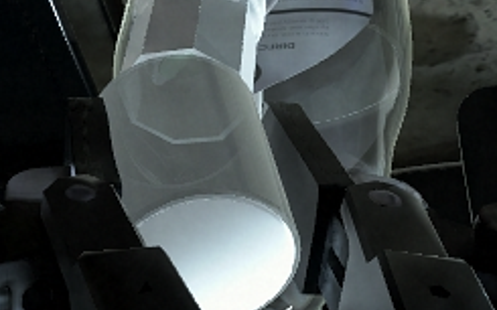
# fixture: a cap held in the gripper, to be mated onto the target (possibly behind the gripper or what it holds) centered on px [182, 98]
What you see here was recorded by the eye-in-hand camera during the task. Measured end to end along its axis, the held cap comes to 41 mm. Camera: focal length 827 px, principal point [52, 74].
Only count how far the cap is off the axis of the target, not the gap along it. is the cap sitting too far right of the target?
no
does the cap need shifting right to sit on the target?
yes
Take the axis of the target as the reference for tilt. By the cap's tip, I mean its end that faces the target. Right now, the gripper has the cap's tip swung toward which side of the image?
Left
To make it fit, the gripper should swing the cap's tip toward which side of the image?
Right
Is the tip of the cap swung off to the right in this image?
No.
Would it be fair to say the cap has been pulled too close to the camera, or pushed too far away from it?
pulled
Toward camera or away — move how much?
1.3 mm away from the camera.
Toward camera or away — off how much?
1.3 mm toward the camera.
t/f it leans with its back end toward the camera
true
